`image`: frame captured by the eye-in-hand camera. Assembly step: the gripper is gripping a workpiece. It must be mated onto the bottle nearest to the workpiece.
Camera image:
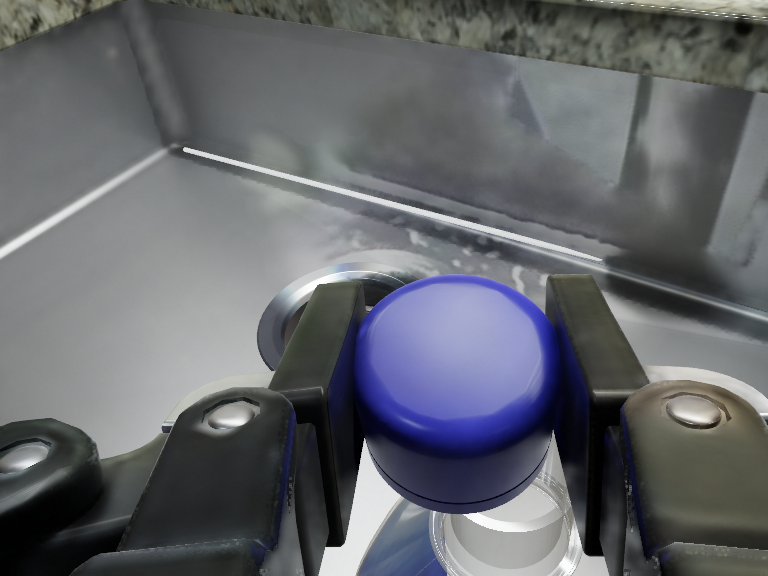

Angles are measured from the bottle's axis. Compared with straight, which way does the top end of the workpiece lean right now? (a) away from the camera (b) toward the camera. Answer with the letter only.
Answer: b
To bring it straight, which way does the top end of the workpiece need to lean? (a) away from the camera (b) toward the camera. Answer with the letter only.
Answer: a
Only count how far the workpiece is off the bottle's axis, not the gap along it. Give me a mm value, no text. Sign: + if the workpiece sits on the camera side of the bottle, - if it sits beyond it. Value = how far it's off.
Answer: 2.7
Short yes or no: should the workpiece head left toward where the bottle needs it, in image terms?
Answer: No
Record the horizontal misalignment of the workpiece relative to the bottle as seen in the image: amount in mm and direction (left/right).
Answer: 8.7 mm left
